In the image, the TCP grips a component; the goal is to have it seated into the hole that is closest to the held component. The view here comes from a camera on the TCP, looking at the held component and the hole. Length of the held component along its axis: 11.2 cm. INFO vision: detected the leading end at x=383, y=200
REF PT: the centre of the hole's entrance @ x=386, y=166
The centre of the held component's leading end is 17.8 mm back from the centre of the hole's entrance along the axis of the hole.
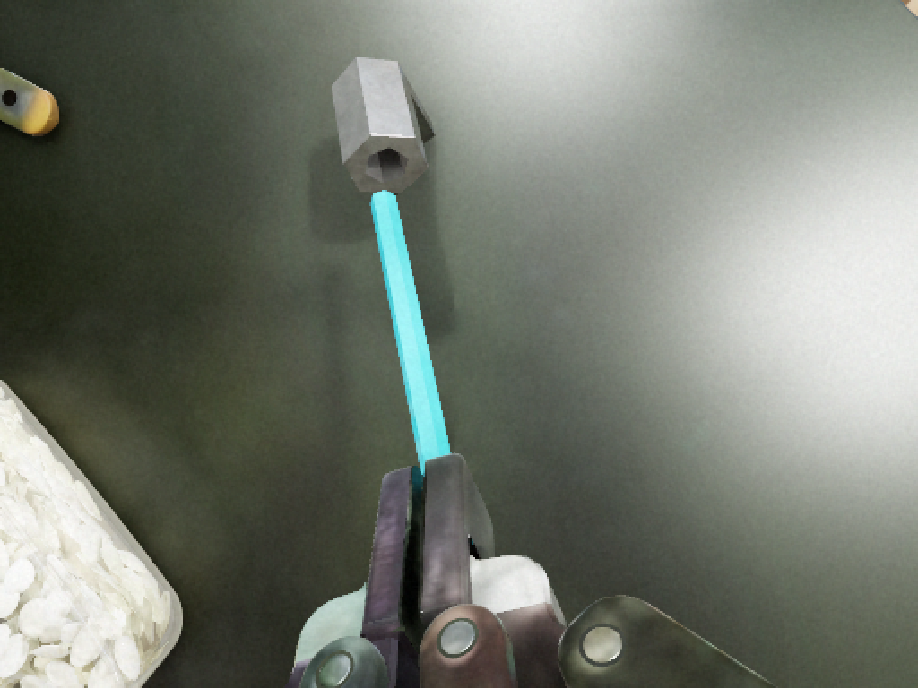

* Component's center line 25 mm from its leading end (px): x=395, y=270
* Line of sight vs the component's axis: 45°
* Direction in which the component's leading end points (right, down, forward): [-0.19, -0.83, 0.53]
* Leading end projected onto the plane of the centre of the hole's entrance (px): x=374, y=155
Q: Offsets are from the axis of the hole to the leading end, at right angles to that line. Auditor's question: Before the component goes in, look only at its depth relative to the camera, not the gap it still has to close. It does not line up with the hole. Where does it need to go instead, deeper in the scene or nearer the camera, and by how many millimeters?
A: Deeper in the scene, 4.7 mm
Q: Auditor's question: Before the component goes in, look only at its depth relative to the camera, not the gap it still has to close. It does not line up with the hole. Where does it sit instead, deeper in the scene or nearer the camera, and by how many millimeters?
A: Nearer the camera, 4.7 mm
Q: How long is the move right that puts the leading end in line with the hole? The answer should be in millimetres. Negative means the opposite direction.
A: 2.8
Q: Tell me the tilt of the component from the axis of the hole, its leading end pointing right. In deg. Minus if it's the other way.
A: 0
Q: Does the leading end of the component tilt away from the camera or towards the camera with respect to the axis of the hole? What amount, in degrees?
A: 1° away
